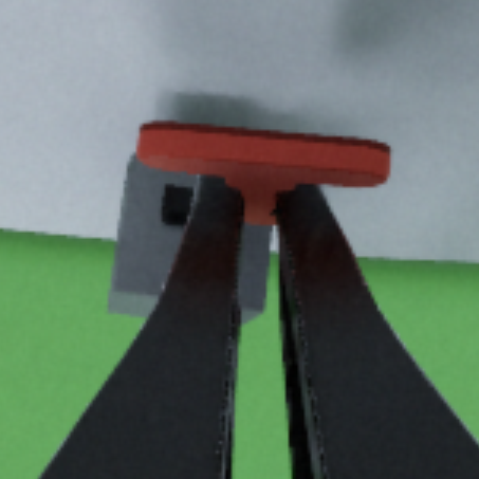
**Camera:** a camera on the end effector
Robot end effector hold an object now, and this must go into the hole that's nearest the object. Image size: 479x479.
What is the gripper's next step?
Swing the object's tail end 10.6 deg right and 2.4 deg toward the top of the picture, pivoting on its leading end. Shift the object 7.8 mm left and 4.5 mm toward the top of the picture. Then slide it straight in.
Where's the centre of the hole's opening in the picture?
(197, 208)
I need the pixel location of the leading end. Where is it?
(258, 212)
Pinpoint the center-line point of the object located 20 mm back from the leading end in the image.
(259, 187)
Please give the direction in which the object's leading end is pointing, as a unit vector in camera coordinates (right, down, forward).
[-0.03, 0.34, 0.94]
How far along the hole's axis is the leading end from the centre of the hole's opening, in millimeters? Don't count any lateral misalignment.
Hard to tell when looking along the axis: probably 5 to 23 mm. A look from the side would help.
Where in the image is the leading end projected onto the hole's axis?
(211, 183)
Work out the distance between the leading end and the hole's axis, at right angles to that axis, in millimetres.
9.0 mm
